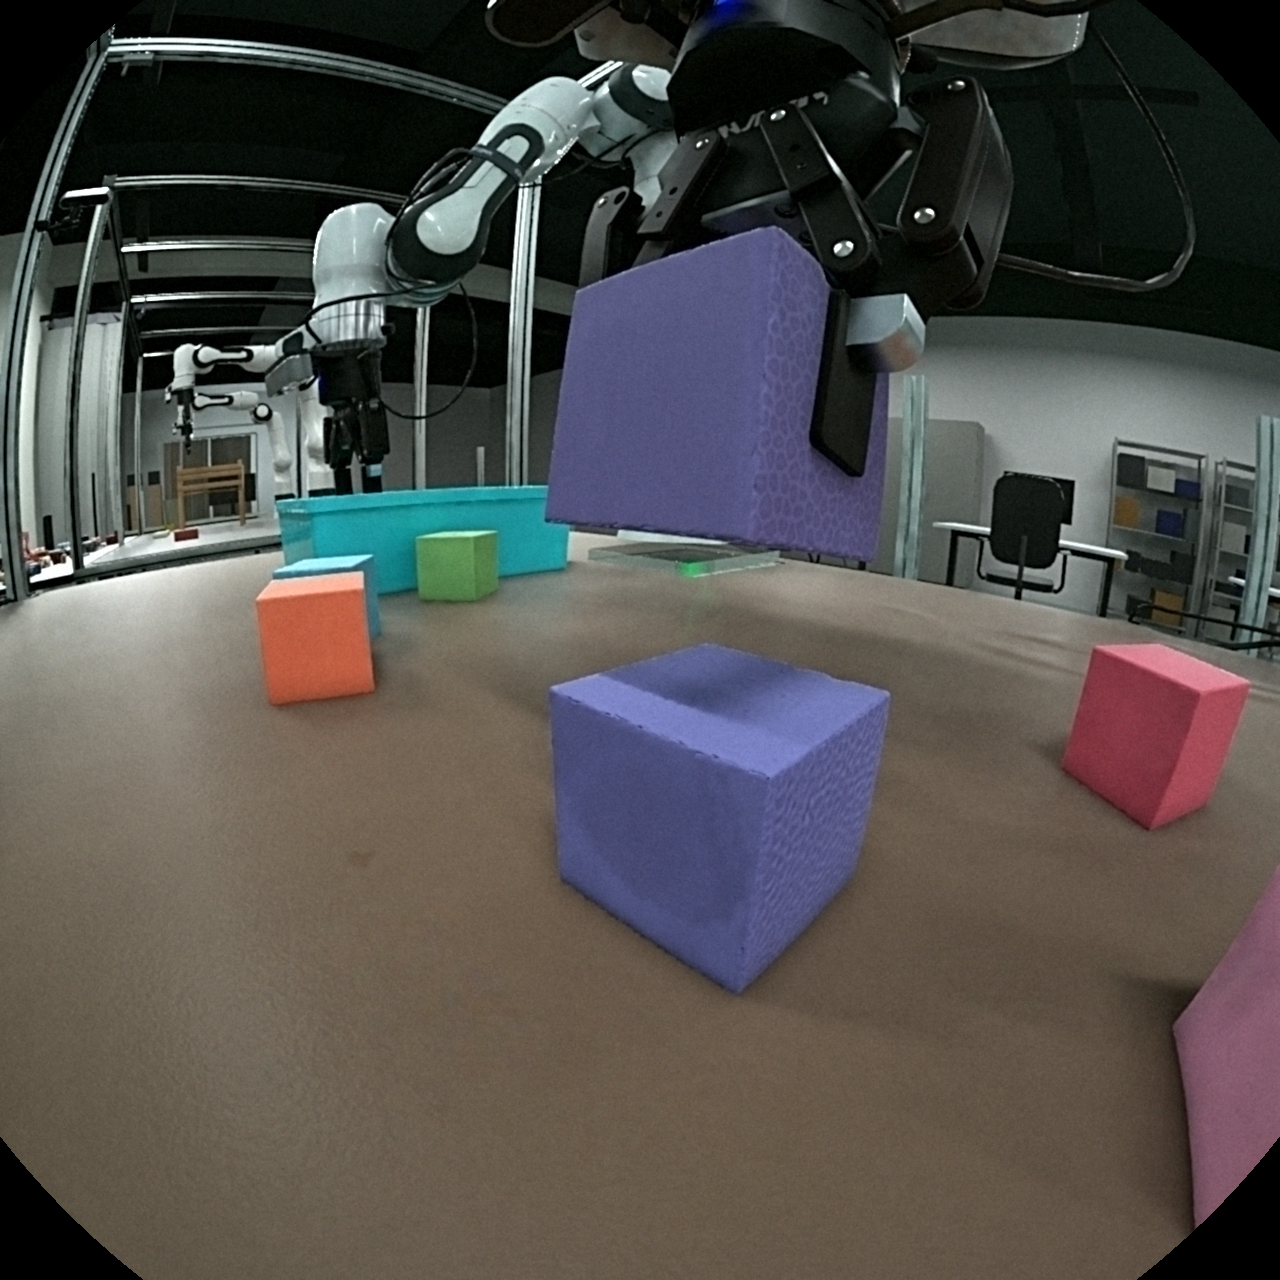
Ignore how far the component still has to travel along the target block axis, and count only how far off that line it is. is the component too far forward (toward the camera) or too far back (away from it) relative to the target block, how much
too far back, 9 mm
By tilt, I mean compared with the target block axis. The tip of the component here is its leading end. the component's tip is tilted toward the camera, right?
yes
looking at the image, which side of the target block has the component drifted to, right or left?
left
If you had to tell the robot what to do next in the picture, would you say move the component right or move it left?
I'd say move it right.
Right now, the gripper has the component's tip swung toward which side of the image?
Left
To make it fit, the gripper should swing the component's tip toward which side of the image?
Right
